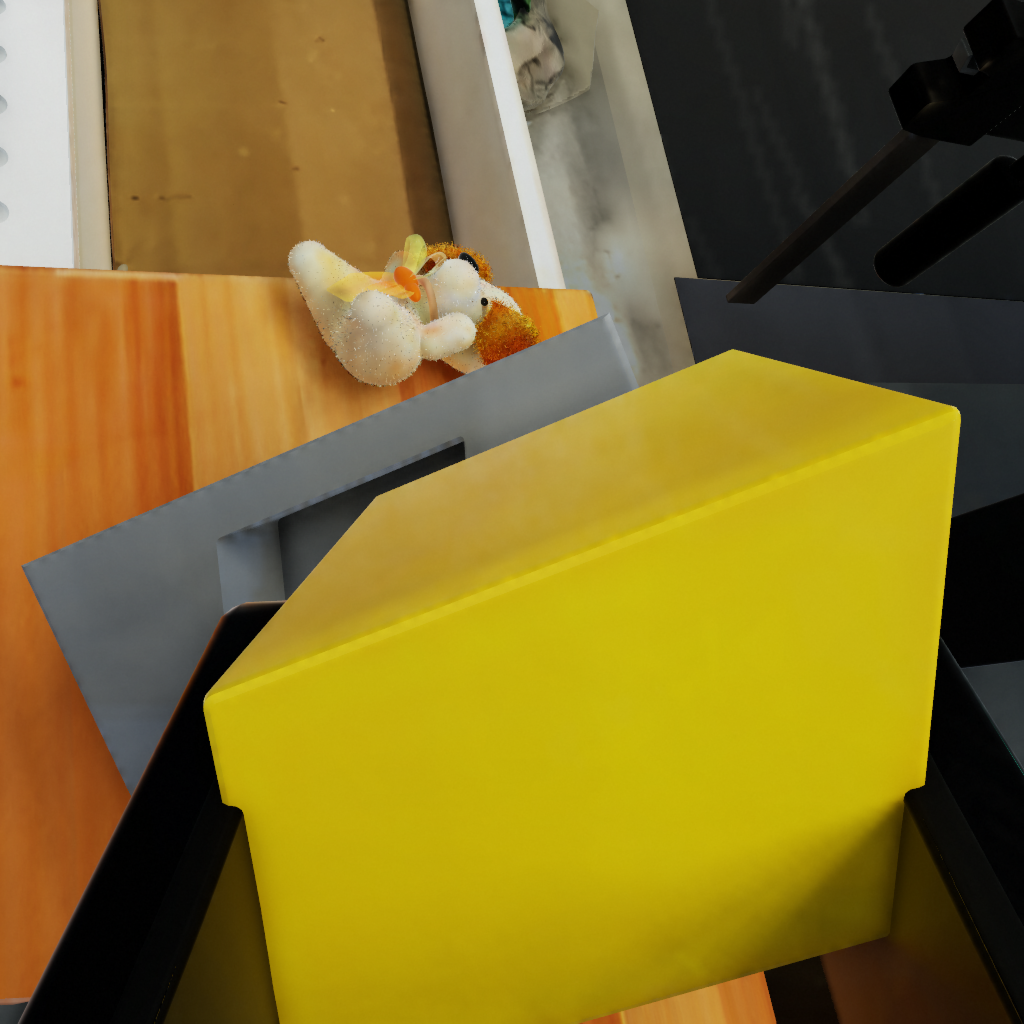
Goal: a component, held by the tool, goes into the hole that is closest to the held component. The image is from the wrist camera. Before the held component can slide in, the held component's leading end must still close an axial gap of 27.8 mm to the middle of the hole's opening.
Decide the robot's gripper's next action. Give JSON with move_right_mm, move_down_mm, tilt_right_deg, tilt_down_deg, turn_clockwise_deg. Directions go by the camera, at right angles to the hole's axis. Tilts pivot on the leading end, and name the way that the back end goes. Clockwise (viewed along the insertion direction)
{"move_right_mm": -30.3, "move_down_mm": 9.4, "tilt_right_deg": -1, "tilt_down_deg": -10, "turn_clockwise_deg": 0}
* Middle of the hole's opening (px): (346, 588)
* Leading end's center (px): (555, 560)
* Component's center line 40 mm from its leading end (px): (565, 817)
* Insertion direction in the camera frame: [0.06, -0.11, 0.99]
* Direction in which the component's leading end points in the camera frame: [0.04, -0.28, 0.96]
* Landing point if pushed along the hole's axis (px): (555, 526)
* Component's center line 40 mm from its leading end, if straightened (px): (555, 696)
